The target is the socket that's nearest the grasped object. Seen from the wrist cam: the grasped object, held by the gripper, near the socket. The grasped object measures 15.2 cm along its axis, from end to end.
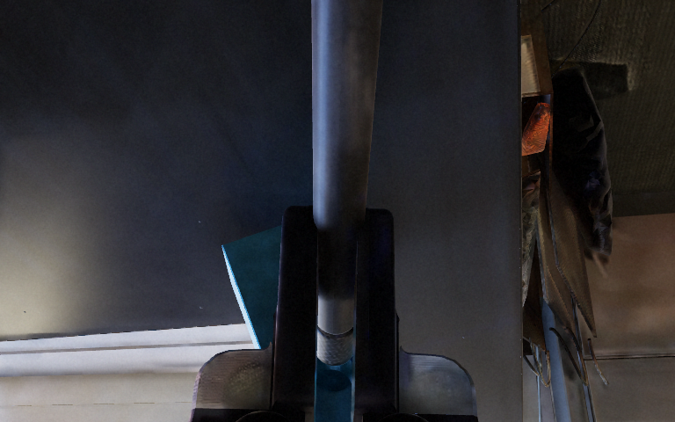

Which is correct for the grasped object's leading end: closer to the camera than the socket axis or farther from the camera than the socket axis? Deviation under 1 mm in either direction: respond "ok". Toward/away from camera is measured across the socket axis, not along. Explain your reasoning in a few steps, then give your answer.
Leading end at (334, 350), socket at (332, 371)
Gap along the axis ≈ 5.9 mm
Pushed straight in, it lands at (333, 358)
Its miss has a component of 12.5 px farther from the camera
Scale that way ≈ 4.08 px/mm
Offset = 12.5 / 4.08 = 3.1 mm
Final answer: farther

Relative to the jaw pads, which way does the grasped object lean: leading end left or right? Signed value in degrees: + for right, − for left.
0

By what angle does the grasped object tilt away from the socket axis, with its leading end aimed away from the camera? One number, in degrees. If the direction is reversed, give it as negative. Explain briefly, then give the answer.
Leading end at (334, 350)
50 mm back along its center line: (339, 218)
If it were straight, that would be at (338, 251)
The difference has a component of 34.0 px farther from the camera
At about 5.02 px/mm, that's 34.0 / 5.02 = 6.8 mm
Its tail end leans asin(6.8 / 50) = 8° that way, so its leading end points closer to the camera
Final answer: -8

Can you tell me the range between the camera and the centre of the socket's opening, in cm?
17.5 cm

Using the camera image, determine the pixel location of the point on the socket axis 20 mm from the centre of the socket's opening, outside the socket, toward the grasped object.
(334, 341)

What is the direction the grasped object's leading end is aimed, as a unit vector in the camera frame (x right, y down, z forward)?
[-0.02, 0.62, 0.79]
